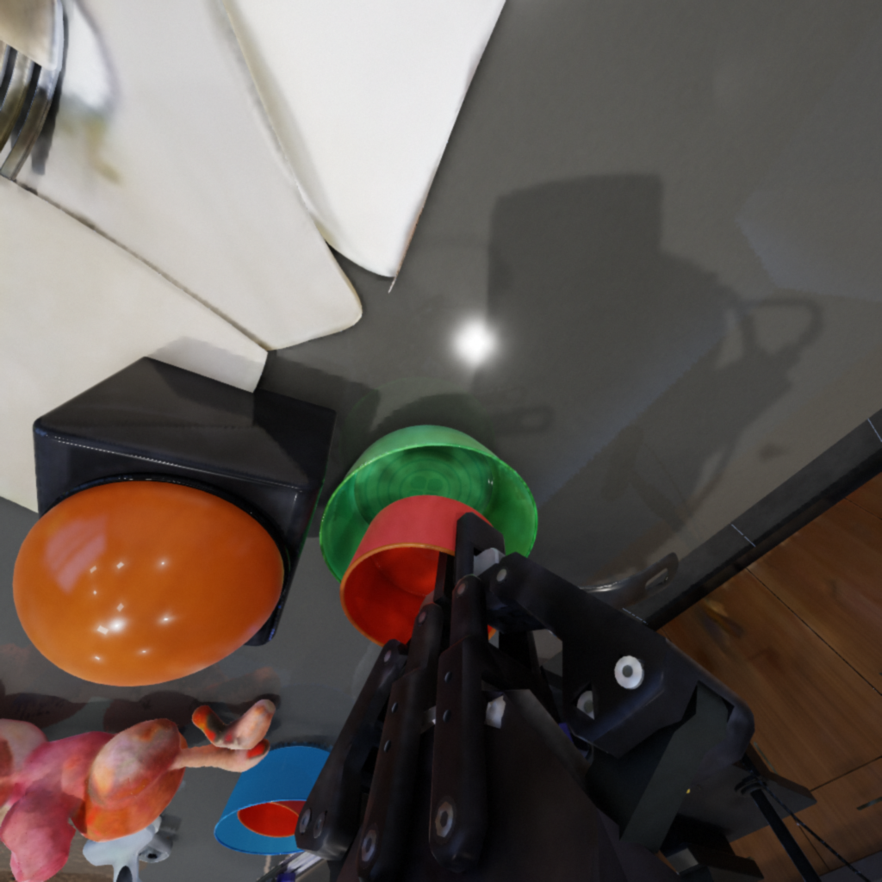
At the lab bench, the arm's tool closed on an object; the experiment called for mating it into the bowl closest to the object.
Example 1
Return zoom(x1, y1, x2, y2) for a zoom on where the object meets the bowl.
zoom(260, 260, 670, 670)
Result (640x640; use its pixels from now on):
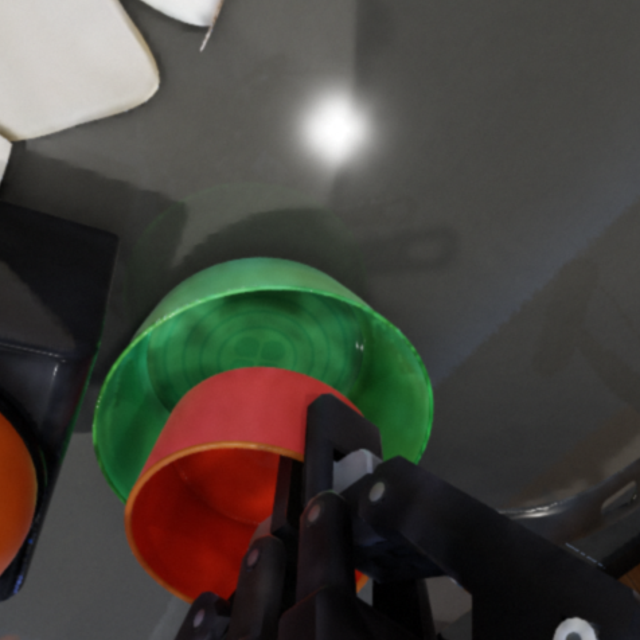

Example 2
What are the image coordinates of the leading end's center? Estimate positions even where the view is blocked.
(275, 447)

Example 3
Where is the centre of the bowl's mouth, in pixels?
(269, 434)

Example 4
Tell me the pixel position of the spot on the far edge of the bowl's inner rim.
(286, 544)

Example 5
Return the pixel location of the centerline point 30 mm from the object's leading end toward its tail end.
(259, 522)

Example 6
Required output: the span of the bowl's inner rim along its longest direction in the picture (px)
333 px

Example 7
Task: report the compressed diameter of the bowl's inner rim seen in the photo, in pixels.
254 px

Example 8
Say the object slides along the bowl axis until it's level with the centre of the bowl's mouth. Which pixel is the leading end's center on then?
(271, 424)

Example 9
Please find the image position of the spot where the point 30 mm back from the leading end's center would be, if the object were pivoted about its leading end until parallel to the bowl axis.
(287, 521)

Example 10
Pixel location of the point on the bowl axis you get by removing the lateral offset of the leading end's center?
(272, 458)

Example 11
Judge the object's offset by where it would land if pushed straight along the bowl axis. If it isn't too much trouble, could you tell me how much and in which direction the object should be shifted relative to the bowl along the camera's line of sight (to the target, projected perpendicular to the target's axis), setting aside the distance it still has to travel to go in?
5 mm away from the camera

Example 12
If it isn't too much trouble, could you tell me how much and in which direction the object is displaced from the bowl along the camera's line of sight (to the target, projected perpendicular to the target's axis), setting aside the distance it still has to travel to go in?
5 mm toward the camera

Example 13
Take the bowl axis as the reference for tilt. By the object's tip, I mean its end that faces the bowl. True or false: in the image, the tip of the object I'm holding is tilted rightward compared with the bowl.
True

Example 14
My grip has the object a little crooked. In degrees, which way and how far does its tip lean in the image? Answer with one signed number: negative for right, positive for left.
-15°
